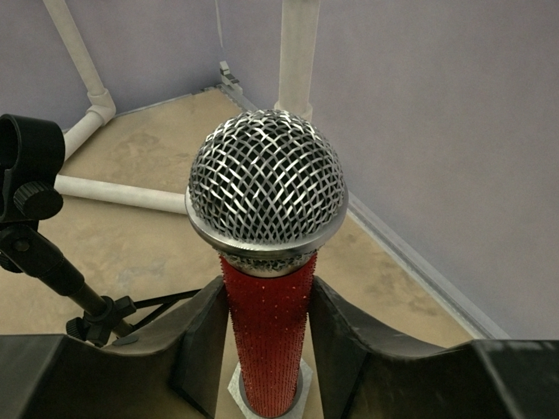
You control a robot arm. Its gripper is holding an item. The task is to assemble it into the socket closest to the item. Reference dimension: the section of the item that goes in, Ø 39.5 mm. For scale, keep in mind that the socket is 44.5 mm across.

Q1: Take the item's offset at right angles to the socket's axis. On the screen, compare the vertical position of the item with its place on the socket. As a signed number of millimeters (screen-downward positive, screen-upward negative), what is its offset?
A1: +8 mm

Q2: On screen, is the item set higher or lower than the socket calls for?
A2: lower

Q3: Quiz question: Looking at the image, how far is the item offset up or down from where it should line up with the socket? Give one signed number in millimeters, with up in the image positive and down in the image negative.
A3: -8 mm

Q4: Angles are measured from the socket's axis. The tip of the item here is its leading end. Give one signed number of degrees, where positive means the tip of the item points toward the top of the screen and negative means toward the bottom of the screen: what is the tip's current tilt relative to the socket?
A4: -6.3

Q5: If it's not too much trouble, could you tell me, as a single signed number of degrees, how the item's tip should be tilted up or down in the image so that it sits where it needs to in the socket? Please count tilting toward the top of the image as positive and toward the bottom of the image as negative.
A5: +6.3°
